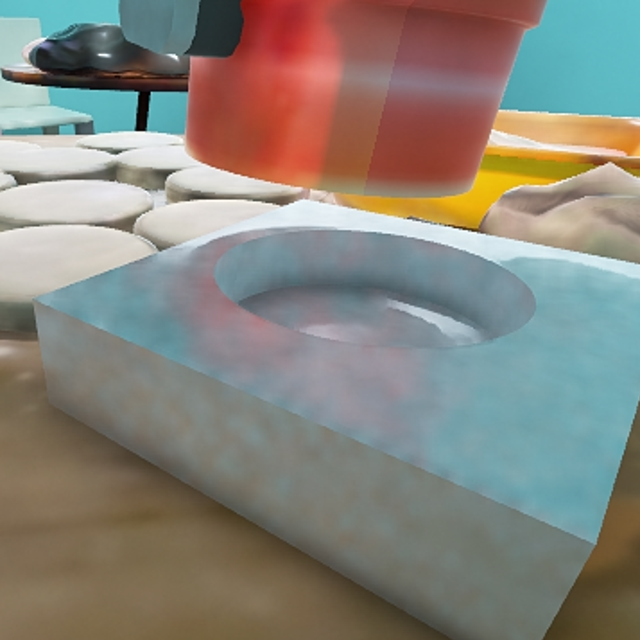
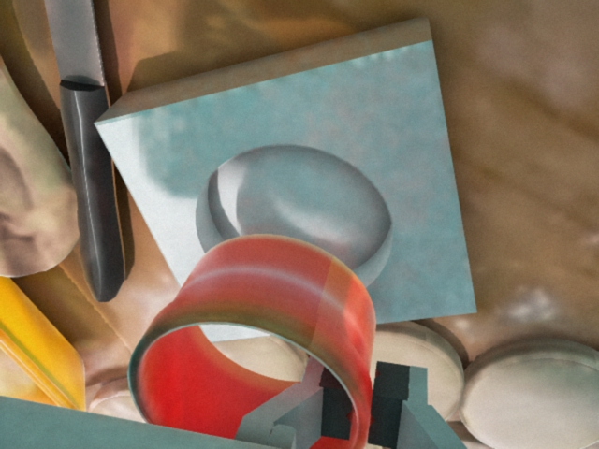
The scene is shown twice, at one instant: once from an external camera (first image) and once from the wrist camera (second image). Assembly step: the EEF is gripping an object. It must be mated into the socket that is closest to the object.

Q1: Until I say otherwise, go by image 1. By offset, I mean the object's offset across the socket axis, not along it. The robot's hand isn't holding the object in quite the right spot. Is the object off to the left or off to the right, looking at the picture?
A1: It's off to the left.

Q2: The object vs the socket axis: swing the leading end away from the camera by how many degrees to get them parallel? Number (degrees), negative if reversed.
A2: 2

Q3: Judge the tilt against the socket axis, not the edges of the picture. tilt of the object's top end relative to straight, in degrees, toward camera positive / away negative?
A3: -2°

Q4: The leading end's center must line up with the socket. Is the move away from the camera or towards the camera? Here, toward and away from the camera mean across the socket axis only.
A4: towards

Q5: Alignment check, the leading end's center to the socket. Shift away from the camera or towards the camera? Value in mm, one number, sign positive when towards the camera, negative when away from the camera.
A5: 13.6

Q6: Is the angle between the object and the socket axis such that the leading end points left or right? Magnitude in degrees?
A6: left, 4°

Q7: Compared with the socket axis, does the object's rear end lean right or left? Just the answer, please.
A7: right

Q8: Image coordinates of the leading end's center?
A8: (324, 162)

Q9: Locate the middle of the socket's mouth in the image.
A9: (365, 275)

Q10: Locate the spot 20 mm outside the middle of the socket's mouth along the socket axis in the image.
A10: (382, 184)

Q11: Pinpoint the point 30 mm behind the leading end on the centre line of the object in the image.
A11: (354, 7)

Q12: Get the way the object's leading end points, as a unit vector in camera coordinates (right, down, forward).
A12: [-0.09, 0.85, 0.53]

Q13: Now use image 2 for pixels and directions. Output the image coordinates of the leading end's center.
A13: (278, 314)

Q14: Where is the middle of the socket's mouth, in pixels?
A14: (292, 234)

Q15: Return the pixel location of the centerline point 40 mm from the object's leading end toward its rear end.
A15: (244, 409)

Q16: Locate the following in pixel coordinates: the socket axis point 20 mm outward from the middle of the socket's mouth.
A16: (282, 270)

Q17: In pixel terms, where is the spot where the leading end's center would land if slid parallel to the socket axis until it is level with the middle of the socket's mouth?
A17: (288, 275)

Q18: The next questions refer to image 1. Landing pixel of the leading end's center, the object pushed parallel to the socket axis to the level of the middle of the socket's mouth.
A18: (313, 251)

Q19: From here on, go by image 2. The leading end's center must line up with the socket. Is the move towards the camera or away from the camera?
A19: towards

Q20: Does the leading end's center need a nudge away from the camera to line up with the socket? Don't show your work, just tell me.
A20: no

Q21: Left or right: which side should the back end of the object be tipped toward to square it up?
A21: Right
